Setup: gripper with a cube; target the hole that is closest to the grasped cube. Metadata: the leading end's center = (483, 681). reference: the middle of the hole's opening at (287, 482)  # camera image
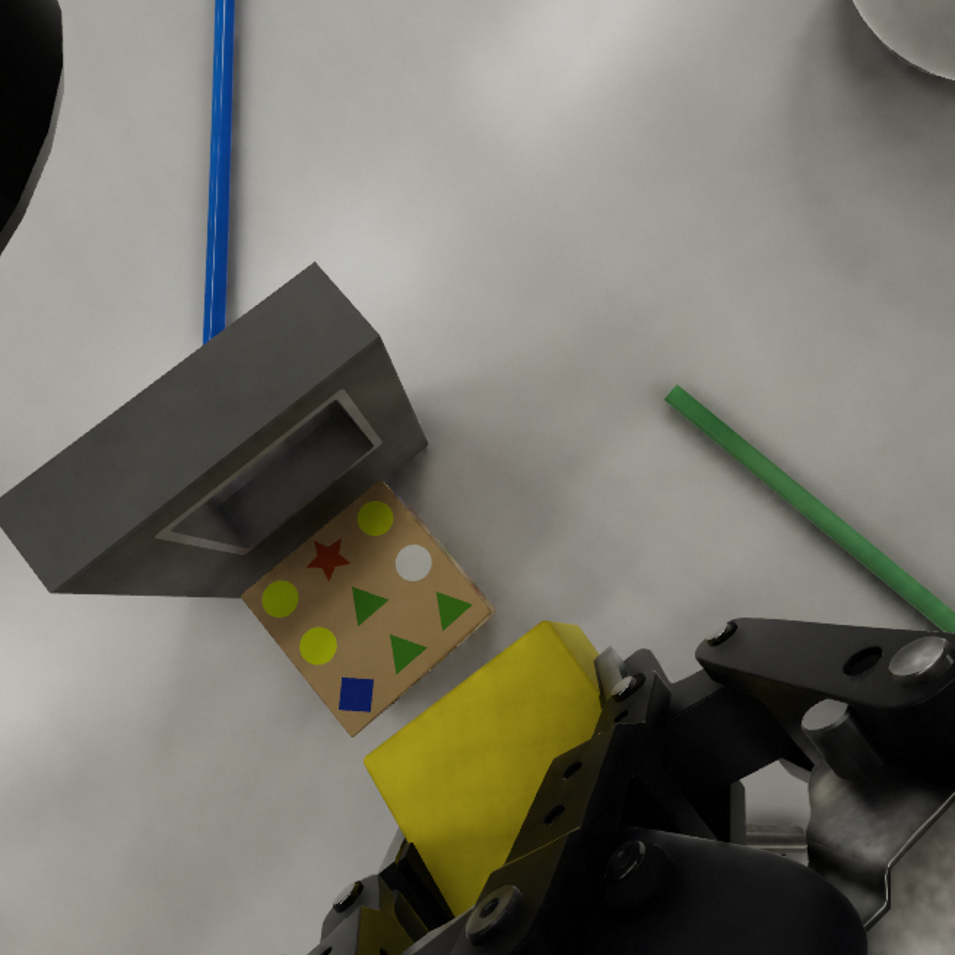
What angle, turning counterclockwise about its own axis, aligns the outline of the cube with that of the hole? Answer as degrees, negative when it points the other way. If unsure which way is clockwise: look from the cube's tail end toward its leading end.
-9
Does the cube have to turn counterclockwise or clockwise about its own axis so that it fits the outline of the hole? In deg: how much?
Clockwise, 9 degrees
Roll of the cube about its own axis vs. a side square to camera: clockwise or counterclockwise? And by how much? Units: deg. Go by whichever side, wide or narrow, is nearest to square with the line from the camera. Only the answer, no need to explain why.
Counterclockwise, 14 degrees
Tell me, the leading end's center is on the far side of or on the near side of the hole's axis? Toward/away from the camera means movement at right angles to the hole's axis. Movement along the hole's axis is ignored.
Near side
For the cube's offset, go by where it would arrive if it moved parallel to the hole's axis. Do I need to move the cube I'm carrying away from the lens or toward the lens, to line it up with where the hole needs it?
I need to move it away from the lens.
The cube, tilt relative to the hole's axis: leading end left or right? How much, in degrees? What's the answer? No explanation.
Right, 7 degrees
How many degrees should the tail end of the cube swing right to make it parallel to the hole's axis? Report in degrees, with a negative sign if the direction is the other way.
7
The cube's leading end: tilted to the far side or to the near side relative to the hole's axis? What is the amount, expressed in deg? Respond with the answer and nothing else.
Far side, 10 degrees
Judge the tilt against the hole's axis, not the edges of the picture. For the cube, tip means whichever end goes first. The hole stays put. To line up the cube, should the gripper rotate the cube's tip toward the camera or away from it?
Rotate the tip 10° toward the camera.
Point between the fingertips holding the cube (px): (539, 750)
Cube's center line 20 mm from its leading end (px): (530, 754)
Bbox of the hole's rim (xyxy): [168, 398, 374, 548]
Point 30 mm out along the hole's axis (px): (354, 563)
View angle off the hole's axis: 71 degrees
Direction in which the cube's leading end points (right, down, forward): [-0.57, -0.76, 0.31]
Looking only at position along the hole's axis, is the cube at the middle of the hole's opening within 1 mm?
No
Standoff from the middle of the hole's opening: 76.0 mm
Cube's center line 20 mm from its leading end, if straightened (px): (537, 746)
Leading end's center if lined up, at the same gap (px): (462, 694)
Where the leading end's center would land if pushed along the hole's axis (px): (291, 451)
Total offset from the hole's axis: 18.6 mm
